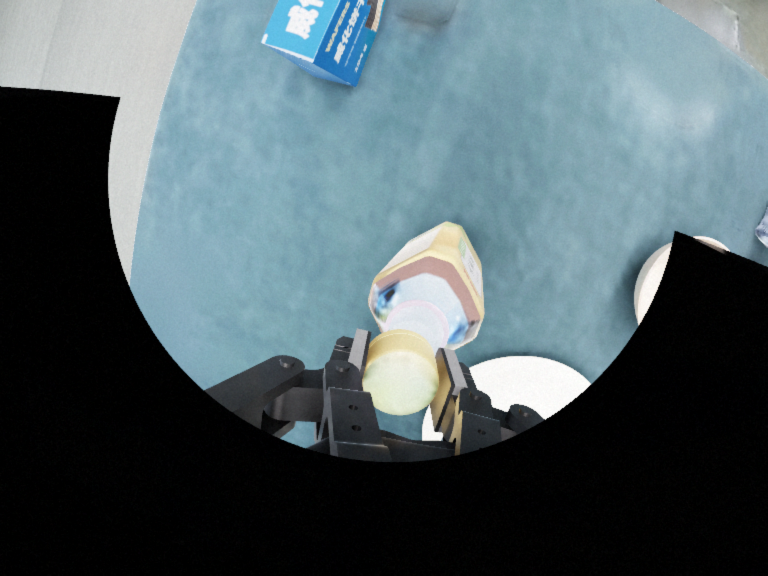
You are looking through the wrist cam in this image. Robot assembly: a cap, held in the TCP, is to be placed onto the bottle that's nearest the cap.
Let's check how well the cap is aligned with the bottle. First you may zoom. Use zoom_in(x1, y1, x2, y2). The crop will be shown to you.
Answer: zoom_in(340, 300, 460, 420)
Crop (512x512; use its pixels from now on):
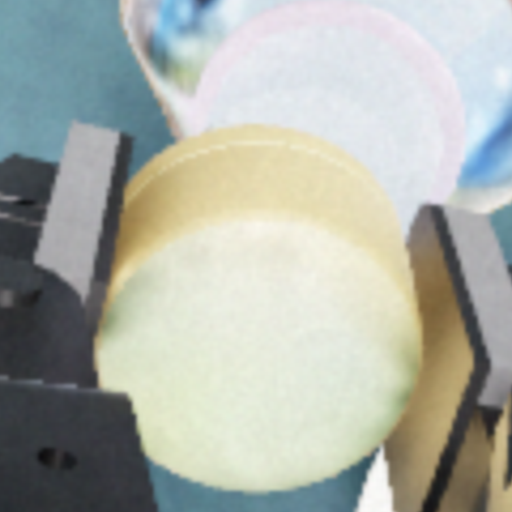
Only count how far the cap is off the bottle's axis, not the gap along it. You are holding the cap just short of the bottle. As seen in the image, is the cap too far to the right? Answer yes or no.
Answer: No
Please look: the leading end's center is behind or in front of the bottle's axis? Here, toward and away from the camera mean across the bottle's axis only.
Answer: Behind
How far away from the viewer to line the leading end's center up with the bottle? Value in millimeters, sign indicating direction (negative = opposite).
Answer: -2.8
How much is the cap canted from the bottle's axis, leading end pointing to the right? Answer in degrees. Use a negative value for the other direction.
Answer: -11.7
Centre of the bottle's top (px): (301, 199)
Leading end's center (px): (253, 261)
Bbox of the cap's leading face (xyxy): [103, 122, 404, 389]
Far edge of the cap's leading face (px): (203, 382)
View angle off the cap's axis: 27.3 degrees
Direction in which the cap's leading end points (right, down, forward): [0.02, -0.29, 0.96]
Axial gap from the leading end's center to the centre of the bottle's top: 12.5 mm
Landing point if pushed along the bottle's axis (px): (275, 213)
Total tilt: 12.3 degrees
